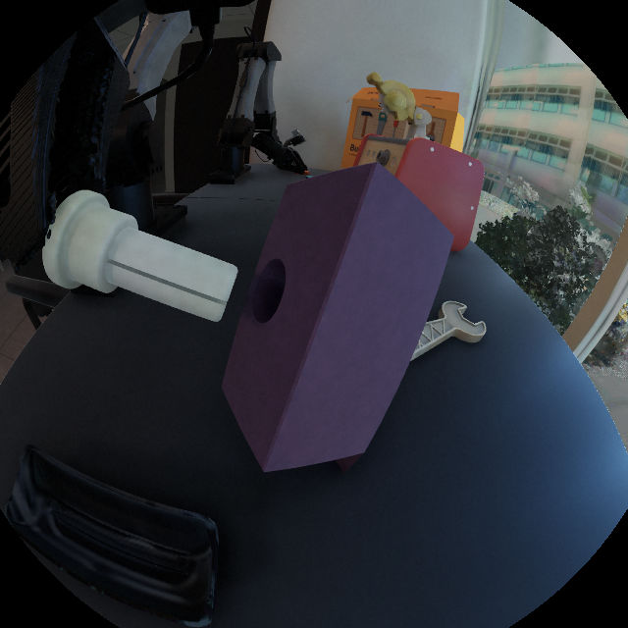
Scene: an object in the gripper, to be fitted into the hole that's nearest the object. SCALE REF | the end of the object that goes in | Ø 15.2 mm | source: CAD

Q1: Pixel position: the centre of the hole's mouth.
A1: (267, 290)
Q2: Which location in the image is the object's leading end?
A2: (228, 295)
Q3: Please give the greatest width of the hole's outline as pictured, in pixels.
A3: 67 px
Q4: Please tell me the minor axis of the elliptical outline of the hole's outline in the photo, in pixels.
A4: 28 px
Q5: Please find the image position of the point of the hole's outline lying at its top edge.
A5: (276, 258)
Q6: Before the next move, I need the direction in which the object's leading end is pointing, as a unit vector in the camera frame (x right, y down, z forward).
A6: [0.88, 0.32, 0.36]
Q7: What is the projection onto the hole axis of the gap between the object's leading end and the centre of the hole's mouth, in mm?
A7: 14.9 mm
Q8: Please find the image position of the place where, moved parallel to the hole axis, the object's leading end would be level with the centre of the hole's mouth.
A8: (278, 307)
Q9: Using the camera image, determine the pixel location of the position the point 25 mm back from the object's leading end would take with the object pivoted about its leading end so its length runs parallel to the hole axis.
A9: (133, 271)
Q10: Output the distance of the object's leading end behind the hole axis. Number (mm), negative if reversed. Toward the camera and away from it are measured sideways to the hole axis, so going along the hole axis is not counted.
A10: -9.9
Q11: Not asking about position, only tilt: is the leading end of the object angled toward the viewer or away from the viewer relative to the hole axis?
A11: Toward
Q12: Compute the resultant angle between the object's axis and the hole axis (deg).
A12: 16 deg
